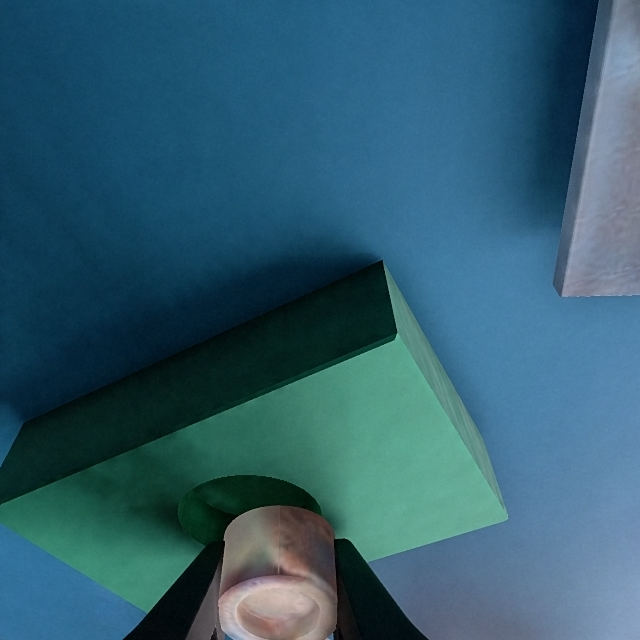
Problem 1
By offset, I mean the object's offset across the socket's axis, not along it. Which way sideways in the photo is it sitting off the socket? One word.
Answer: right

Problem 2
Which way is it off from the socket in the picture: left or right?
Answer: Right

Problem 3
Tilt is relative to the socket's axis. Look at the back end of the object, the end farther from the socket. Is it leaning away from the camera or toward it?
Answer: Toward it

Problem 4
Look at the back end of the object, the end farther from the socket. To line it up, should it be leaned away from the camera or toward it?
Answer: Away

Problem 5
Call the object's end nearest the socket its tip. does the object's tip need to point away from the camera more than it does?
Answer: no

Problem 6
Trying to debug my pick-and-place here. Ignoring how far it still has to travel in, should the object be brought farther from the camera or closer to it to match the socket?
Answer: Closer

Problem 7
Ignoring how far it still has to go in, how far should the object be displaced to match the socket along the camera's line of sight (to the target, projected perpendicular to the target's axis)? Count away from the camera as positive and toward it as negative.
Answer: -5.6 mm
